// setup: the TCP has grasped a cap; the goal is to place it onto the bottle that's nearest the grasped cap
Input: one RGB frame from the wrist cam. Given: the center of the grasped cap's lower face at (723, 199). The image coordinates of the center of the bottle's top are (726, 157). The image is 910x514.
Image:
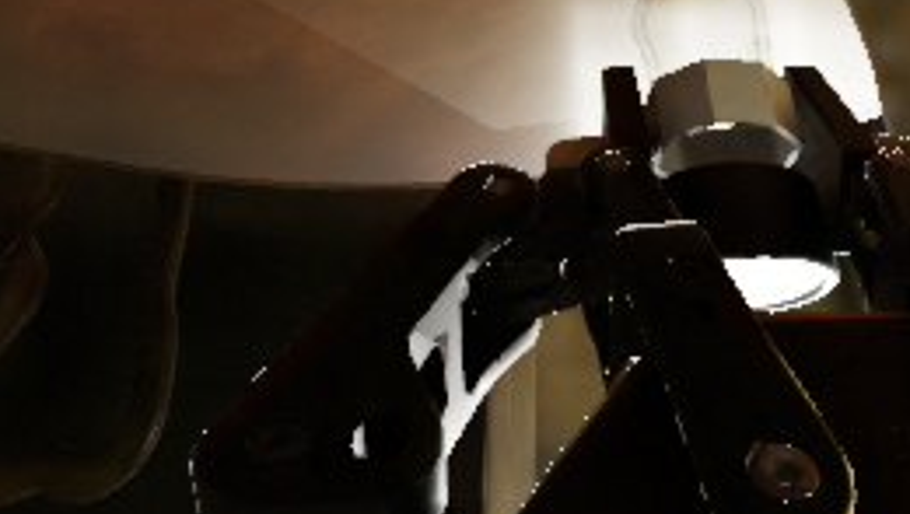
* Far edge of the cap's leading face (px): (729, 232)
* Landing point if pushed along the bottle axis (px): (717, 167)
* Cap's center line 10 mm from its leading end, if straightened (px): (732, 250)
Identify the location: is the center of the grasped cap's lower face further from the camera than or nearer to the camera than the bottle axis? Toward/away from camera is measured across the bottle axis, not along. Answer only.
Further
